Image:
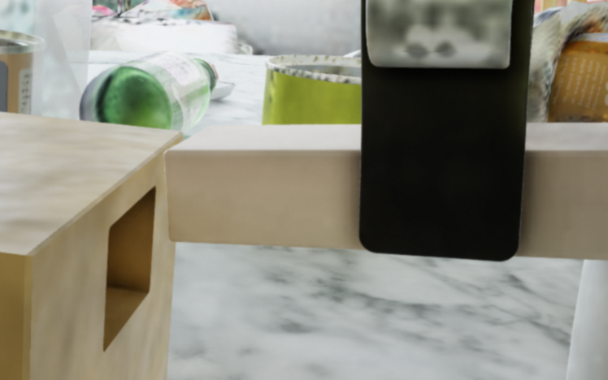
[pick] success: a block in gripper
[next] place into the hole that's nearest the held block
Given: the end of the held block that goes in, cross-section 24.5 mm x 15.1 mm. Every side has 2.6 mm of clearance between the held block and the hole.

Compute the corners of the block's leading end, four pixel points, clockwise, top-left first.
[161, 150], [209, 124], [213, 205], [167, 242]

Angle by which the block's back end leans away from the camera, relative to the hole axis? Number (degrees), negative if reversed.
-8

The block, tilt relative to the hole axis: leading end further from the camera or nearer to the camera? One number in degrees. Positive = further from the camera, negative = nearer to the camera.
8

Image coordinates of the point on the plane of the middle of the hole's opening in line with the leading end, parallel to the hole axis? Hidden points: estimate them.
[145, 175]

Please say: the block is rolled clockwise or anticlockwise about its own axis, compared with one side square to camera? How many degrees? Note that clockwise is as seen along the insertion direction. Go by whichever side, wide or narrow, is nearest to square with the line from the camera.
13 degrees anticlockwise

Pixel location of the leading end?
[189, 180]

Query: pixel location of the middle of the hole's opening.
[131, 263]

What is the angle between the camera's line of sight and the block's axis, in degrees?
71

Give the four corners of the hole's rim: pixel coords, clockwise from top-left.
[108, 228], [156, 184], [149, 291], [102, 354]

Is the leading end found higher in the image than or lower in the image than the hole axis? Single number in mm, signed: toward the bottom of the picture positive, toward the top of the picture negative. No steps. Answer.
-14.8

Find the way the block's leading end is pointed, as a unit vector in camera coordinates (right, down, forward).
[-0.95, -0.03, 0.32]

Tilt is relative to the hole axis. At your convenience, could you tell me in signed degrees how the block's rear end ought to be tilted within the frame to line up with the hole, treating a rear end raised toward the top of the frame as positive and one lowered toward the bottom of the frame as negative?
-5°

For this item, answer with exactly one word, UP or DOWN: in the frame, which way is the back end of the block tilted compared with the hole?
UP

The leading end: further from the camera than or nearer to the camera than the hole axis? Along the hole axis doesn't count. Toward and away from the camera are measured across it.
further
